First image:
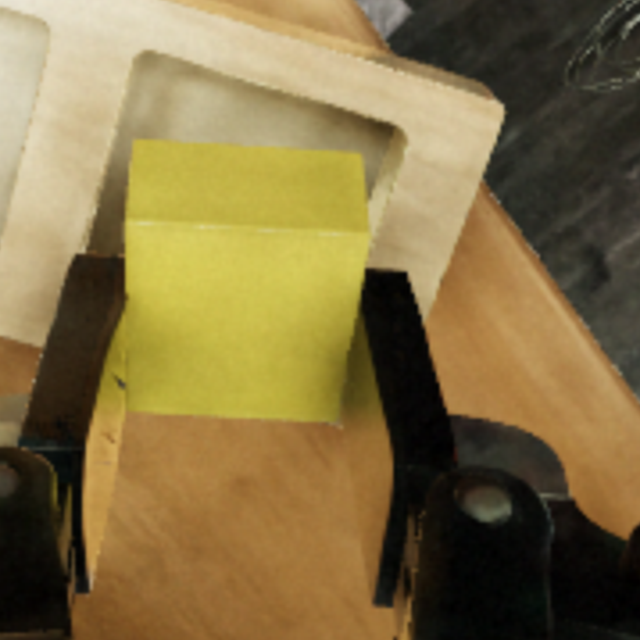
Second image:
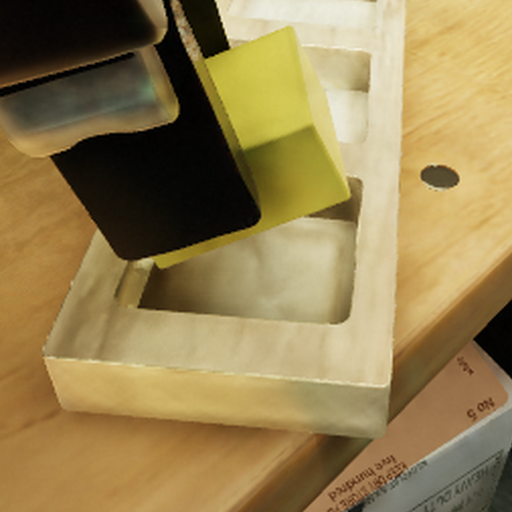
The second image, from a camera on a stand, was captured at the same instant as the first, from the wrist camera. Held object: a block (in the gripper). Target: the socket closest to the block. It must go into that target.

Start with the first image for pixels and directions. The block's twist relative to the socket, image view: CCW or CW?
CCW
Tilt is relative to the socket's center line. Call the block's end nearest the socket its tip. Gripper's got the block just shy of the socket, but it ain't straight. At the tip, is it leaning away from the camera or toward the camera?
Toward
